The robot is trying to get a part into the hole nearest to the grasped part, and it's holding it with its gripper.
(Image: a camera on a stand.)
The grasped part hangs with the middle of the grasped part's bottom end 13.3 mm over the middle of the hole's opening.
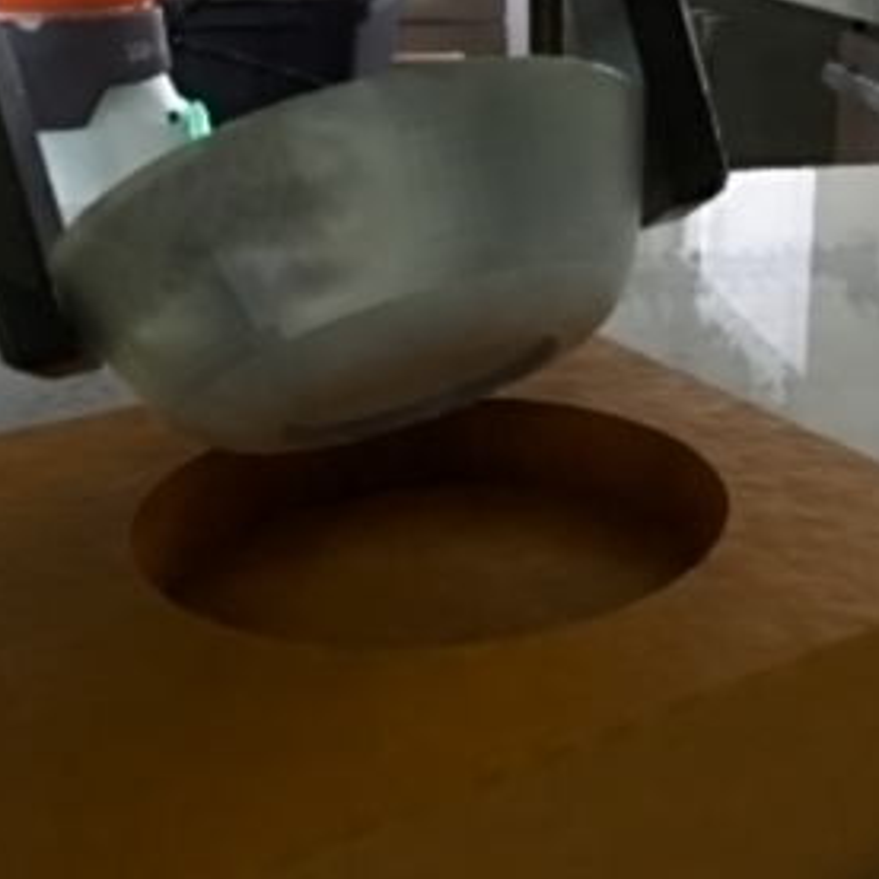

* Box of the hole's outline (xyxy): [128, 396, 727, 648]
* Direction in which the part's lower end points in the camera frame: [0.34, 0.93, -0.10]
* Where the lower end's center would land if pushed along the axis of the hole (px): (427, 500)
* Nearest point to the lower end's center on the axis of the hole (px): (429, 390)
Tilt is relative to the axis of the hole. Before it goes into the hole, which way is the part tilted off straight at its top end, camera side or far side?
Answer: Far side
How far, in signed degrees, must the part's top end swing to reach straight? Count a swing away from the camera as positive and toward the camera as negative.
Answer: -31°
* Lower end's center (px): (421, 392)
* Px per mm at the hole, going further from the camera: 3.6
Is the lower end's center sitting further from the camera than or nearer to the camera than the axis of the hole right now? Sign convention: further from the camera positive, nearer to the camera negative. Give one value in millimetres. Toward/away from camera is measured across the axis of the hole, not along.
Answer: -0.4
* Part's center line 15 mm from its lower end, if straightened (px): (414, 260)
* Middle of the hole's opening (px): (435, 498)
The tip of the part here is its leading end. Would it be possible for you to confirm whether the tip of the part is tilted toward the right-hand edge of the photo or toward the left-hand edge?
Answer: It is tilted toward the right-hand edge.
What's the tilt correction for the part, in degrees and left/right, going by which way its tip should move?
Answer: 16° left
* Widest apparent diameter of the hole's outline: 601 px
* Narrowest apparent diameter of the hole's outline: 248 px
